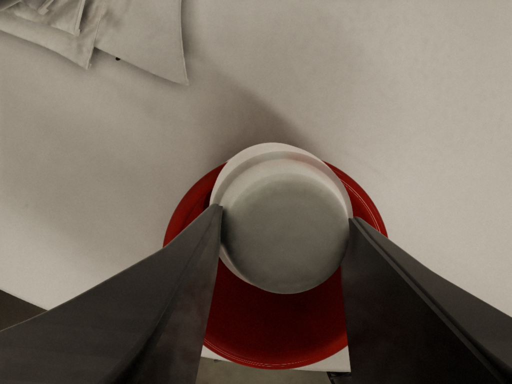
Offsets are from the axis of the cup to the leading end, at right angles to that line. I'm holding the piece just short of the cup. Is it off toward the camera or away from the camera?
It's off toward the camera.
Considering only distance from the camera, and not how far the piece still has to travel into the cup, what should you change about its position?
Move it farther from the camera
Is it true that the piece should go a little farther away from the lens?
Yes
